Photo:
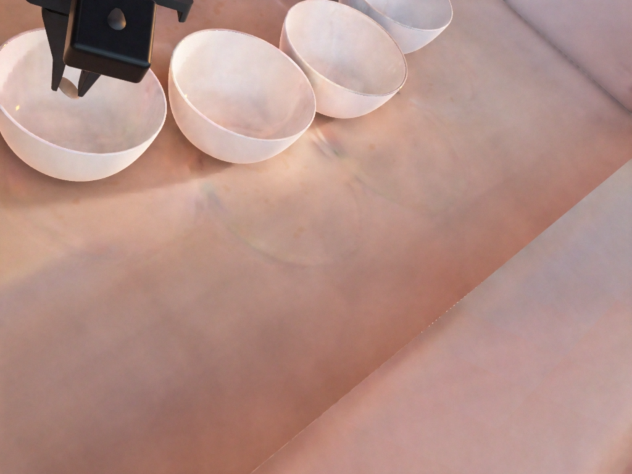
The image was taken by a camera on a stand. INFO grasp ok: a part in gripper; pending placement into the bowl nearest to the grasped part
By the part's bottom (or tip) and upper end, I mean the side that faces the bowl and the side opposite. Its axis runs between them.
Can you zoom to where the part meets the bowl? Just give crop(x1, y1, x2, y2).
crop(0, 0, 290, 290)
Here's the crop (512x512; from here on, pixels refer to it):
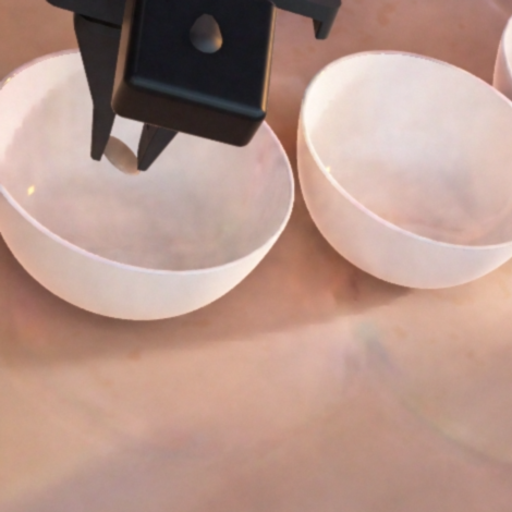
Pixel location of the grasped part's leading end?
(119, 157)
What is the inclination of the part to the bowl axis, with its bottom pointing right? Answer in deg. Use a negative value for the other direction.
-6.6
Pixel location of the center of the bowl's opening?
(144, 156)
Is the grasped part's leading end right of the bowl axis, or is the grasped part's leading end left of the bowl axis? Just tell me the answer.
left
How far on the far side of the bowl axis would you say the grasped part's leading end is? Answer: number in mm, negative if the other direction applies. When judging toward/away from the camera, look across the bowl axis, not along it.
-8.3
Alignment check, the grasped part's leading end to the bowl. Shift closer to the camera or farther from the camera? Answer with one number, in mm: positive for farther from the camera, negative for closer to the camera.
8.3
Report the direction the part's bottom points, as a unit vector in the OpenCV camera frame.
[-0.50, 0.57, 0.65]
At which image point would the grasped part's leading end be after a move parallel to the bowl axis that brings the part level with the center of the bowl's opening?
(117, 163)
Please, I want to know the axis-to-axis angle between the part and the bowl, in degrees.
6.7°
